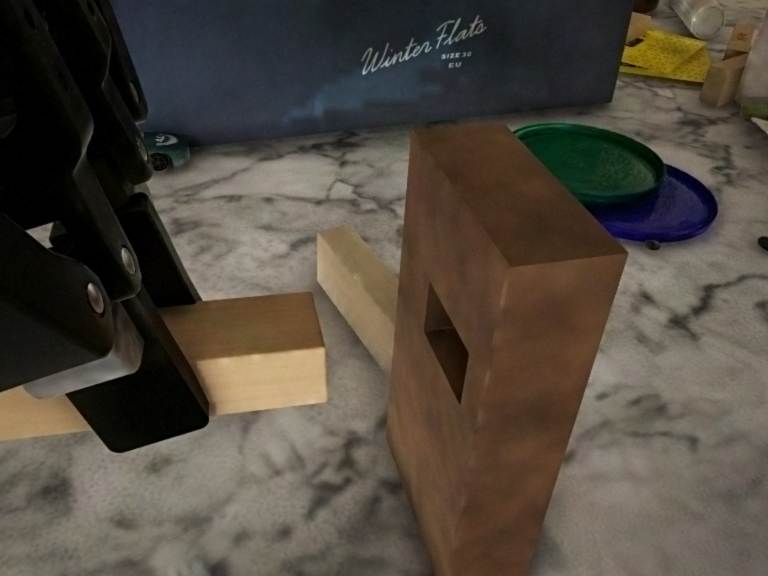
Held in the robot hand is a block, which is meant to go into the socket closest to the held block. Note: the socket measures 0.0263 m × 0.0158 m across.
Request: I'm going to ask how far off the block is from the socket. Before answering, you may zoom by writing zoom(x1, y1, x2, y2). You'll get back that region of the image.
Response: zoom(160, 120, 600, 560)
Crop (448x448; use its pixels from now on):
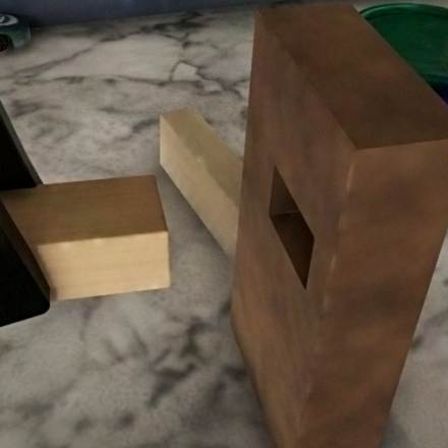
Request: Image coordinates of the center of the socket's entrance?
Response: (289,225)
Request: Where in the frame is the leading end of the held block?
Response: (162,228)
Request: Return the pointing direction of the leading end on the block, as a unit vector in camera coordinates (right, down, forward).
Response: [0.98, -0.09, 0.18]
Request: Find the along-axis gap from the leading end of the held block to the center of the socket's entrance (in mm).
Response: 28.0 mm
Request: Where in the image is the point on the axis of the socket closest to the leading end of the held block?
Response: (168,243)
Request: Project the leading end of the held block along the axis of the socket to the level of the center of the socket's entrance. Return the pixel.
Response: (279,211)
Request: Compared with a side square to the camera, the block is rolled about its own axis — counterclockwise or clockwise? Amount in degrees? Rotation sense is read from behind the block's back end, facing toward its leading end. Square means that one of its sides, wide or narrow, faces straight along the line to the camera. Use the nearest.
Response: Clockwise, 33.4 degrees
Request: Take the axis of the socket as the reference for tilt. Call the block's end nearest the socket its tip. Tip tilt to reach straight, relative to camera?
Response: 3.7° away from the camera.
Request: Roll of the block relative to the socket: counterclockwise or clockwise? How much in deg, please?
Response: Counterclockwise, 8.5 degrees
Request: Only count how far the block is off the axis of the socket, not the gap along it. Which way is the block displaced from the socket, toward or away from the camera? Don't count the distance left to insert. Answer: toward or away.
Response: away
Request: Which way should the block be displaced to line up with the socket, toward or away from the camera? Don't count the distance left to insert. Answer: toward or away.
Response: toward
